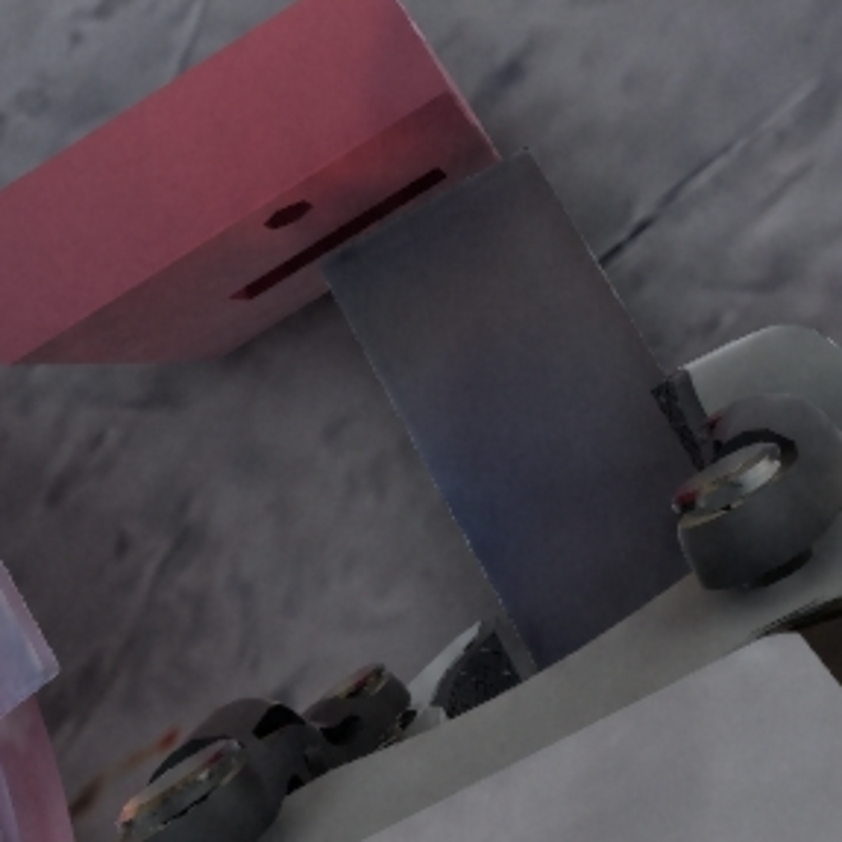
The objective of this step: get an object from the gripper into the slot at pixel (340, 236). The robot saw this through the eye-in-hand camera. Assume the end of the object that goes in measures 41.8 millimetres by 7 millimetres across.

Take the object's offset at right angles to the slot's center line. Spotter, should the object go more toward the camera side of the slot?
No
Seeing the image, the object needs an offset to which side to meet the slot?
The left
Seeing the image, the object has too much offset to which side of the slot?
The right
